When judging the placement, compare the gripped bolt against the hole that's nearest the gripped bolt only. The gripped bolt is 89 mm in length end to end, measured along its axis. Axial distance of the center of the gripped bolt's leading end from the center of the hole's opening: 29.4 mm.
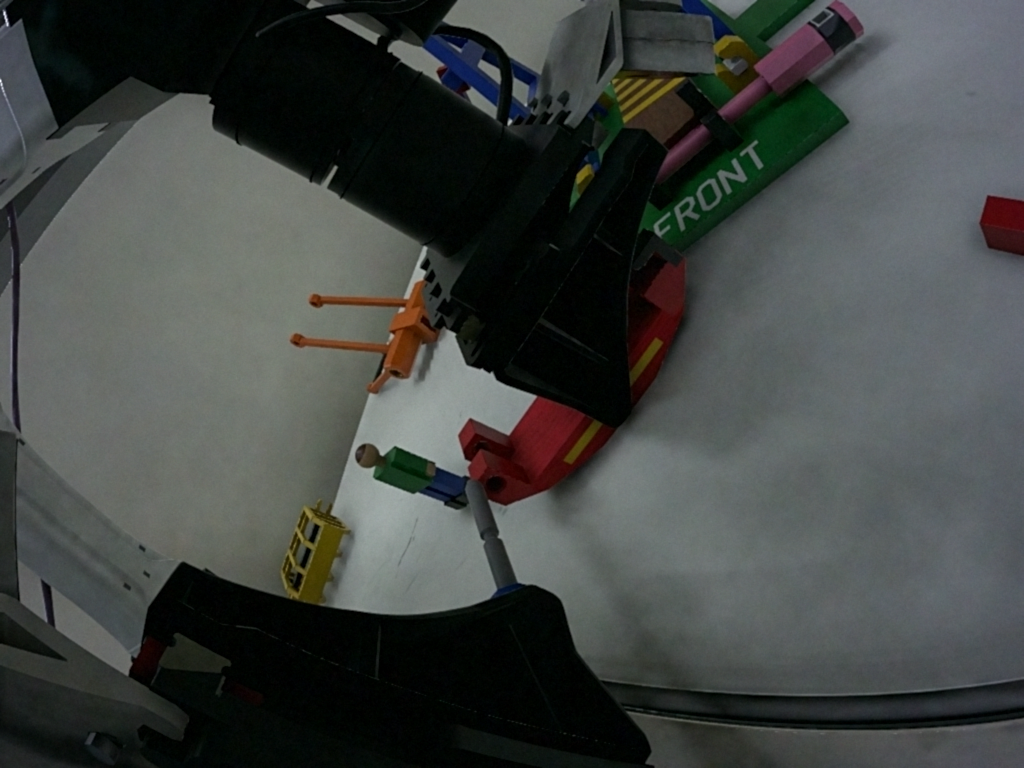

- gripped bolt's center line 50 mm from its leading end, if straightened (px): (499, 562)
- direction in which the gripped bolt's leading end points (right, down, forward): [-0.26, -0.45, 0.86]

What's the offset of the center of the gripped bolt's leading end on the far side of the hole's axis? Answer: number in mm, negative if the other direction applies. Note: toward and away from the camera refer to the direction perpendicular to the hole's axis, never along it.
-6.3

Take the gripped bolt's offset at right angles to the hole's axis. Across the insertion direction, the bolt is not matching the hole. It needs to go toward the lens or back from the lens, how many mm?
Back from the lens, 6.3 mm.
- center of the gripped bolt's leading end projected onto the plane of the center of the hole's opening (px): (460, 446)
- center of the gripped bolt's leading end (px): (472, 482)

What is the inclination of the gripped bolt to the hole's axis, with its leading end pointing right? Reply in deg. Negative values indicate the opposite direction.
-0.1
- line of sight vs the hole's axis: 36.6°
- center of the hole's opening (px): (482, 449)
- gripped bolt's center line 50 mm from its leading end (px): (499, 562)
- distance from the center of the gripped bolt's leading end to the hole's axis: 11.5 mm
